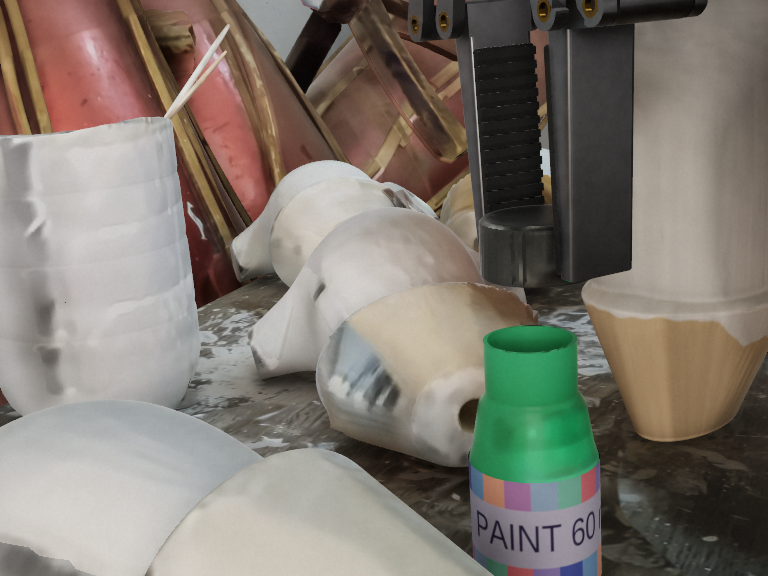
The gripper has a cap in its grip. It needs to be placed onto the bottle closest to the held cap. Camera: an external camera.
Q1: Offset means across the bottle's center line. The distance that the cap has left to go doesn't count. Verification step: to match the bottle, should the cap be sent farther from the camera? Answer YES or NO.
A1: NO
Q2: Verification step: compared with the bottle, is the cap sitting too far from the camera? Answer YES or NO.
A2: YES
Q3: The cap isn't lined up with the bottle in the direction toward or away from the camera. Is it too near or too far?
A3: Too far
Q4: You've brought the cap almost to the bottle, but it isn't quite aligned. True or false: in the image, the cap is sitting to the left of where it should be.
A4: False
